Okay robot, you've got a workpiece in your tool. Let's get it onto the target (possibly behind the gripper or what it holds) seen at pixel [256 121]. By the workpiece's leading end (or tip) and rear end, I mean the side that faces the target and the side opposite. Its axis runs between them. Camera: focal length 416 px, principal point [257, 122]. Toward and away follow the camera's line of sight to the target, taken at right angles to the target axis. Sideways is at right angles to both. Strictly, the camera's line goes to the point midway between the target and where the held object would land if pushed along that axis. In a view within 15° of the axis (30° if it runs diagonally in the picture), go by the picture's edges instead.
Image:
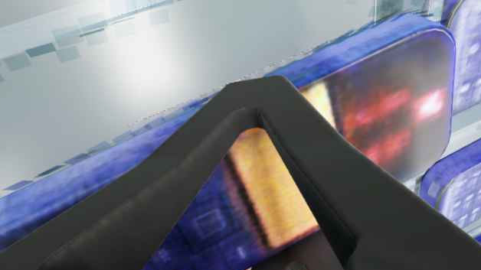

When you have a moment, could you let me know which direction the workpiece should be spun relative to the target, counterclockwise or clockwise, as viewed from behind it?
Clockwise
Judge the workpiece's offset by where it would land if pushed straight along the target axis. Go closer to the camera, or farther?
Farther.
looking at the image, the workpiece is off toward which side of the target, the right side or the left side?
the left side
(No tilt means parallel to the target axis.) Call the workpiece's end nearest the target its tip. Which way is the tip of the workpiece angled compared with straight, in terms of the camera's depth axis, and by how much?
Away from the camera, 4°
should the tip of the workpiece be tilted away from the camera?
no
